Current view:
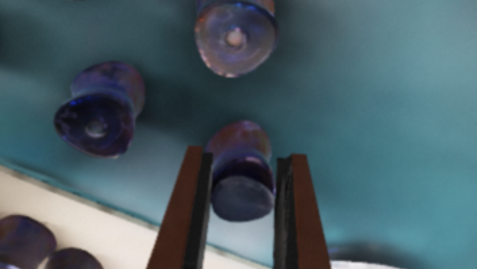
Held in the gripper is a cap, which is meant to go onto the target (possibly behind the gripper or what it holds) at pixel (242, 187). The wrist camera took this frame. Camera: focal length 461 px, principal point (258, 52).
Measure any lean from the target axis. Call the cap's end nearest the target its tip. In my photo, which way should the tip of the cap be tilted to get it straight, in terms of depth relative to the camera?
Away from the camera

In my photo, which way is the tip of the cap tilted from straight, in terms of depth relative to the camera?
Toward the camera

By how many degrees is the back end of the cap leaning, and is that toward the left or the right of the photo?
5°, toward the left.

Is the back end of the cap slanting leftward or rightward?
It slants leftward.

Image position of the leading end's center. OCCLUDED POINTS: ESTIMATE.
(241, 198)

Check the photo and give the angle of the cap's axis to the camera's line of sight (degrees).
48

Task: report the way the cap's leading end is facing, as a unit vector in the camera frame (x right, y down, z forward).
[0.02, -0.50, 0.87]

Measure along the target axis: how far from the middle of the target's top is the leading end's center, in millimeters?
4.7 mm

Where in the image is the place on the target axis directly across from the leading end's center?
(243, 198)

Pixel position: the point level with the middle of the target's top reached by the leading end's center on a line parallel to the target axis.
(241, 188)
